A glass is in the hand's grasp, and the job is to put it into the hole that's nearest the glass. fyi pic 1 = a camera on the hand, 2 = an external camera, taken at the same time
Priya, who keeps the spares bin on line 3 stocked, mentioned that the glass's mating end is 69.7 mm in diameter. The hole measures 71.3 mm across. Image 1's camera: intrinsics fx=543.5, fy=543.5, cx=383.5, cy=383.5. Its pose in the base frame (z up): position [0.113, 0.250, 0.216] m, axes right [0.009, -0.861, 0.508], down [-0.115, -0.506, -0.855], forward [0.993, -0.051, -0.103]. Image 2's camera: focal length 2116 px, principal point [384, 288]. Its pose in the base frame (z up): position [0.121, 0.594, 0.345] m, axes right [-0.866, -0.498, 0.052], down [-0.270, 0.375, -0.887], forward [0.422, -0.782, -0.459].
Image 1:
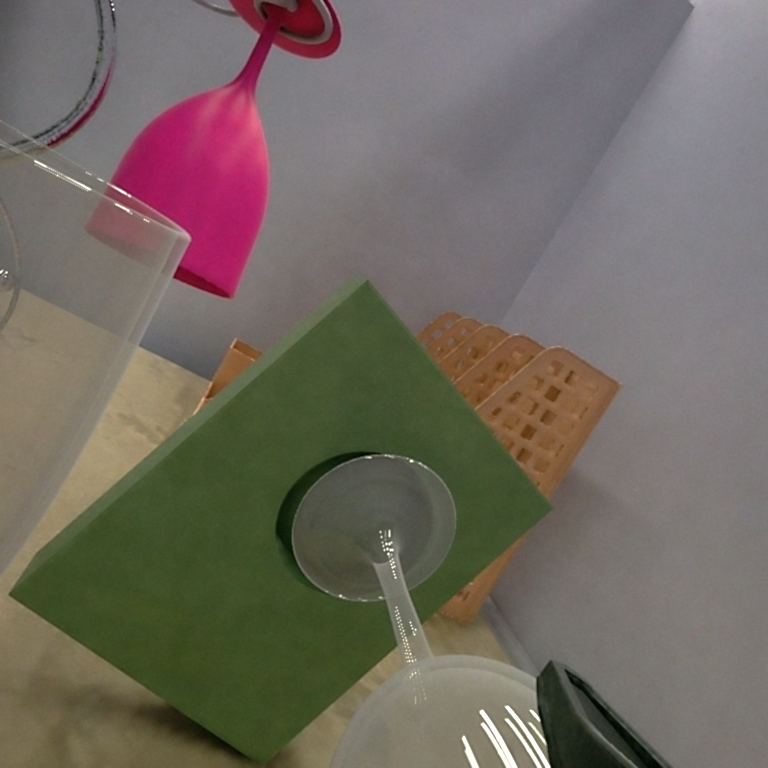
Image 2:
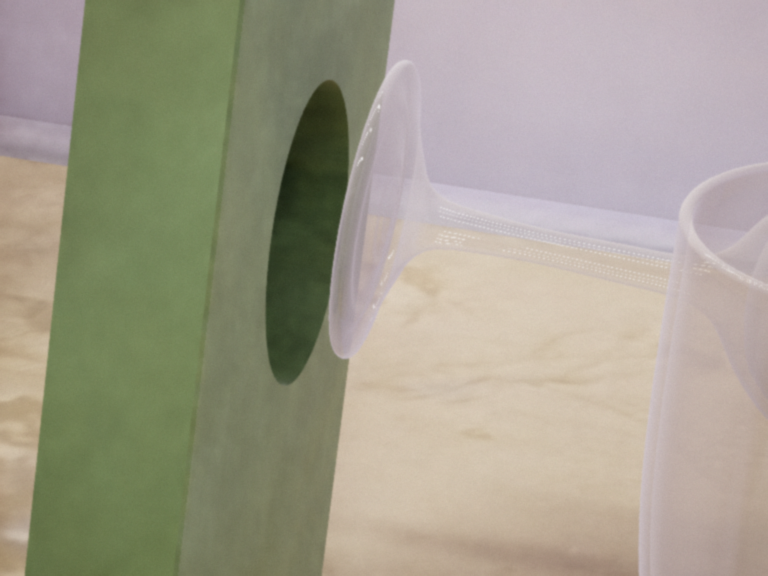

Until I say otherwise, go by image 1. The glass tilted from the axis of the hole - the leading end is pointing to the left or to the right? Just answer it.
Right
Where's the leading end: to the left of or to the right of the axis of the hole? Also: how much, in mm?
Right, 7.1 mm
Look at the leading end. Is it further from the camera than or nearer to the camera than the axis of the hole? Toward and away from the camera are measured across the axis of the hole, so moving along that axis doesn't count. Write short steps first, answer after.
Image 1: leading end at [375, 528], hole at [356, 526]
Image 2: leading end at [370, 208], hole at [309, 233]
Let g be the gap along the axis, d the offset away from image 1's camera, and s the offset to the right in image 1
s ≈ 7.1 mm
In image 1 it looks 3.9 mm out along the axis: 0.52 g + 0.85 d - 0.02 s = 3.9
In image 2 it looks 12.8 mm out along the axis: 0.97 g + 0.22 d + 0.05 s = 12.8
Solving: g = 13.6 mm, d = -3.6 mm
Final answer: Nearer
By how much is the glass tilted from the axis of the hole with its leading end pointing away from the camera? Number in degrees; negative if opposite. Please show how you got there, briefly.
If it were straight, the glass would be seen about 32° from end-on
It's seen about 35° from end-on
Its tail end leans 35 - 32 = 3° further from the camera, so its leading end points nearer to the camera
Final answer: -3
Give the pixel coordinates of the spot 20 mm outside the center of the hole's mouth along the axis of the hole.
[365, 550]
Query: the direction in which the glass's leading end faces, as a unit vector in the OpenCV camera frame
[-0.19, -0.31, 0.93]
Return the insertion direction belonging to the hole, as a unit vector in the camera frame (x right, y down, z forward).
[-0.23, -0.25, 0.94]
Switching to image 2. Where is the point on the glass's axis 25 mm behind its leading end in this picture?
[476, 231]
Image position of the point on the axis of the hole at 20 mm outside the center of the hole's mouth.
[393, 246]
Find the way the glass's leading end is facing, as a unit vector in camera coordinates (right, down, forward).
[-0.96, -0.22, 0.16]
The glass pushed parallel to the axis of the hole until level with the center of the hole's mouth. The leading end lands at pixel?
[312, 200]
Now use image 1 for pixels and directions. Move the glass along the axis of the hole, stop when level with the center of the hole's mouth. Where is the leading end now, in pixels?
[368, 513]
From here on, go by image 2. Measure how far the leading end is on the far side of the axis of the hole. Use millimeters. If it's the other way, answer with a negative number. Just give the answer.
-1.8
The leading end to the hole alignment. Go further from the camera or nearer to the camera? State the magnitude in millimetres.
Further, 1.8 mm
